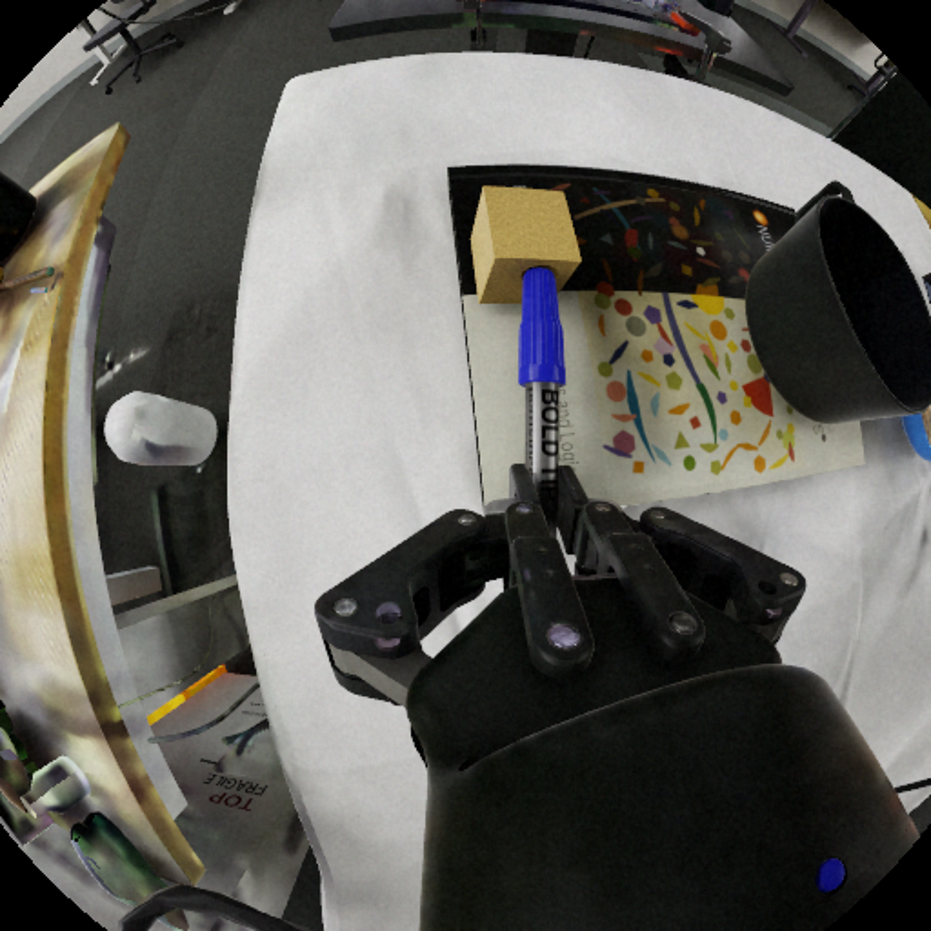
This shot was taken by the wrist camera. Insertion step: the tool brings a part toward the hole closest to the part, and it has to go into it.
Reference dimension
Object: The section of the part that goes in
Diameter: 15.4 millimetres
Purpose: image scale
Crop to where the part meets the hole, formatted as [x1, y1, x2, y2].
[440, 230, 630, 420]
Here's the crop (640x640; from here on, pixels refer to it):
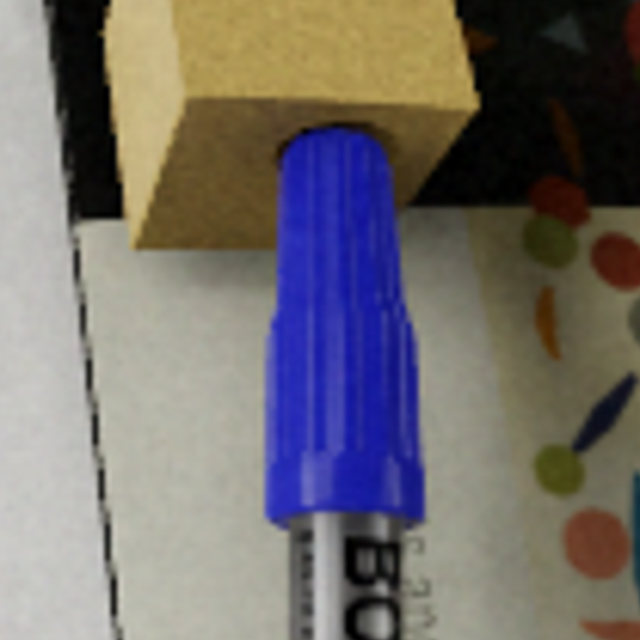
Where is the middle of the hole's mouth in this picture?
x=336, y=153
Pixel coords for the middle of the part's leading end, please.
x=334, y=149
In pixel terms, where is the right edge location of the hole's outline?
x=400, y=144
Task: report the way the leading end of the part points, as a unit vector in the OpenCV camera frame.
[0.01, -1.00, -0.02]
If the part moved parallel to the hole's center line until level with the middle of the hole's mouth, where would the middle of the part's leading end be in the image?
x=332, y=139
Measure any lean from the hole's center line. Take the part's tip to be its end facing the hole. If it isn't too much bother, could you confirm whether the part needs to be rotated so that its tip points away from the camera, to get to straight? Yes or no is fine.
Yes
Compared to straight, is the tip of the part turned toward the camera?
Yes
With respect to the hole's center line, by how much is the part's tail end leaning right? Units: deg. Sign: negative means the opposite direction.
-6.9
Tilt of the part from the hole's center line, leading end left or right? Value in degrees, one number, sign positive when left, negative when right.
-6.9
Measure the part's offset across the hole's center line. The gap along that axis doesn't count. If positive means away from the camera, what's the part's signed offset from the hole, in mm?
-4.0 mm
